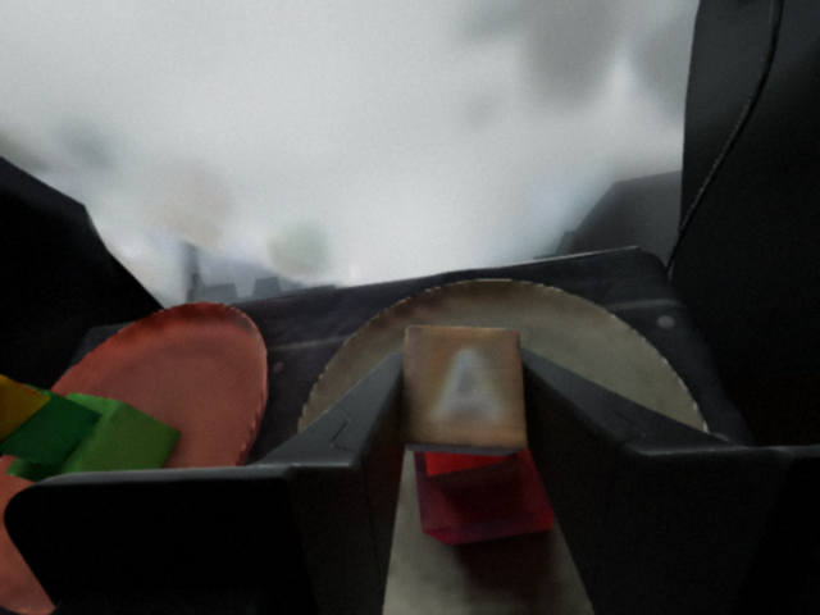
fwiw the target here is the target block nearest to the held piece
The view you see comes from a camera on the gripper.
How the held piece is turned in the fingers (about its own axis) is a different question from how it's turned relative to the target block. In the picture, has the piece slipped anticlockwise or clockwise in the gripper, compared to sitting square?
clockwise

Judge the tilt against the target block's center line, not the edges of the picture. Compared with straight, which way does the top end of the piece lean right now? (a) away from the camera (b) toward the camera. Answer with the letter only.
b

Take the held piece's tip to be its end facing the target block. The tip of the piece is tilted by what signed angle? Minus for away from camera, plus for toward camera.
-16°

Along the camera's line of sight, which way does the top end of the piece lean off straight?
Toward the camera

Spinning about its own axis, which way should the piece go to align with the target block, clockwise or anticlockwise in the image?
It should go anticlockwise.

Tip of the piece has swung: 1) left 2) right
1

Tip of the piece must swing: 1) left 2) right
2

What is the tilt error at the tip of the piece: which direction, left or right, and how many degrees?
Left, 7°
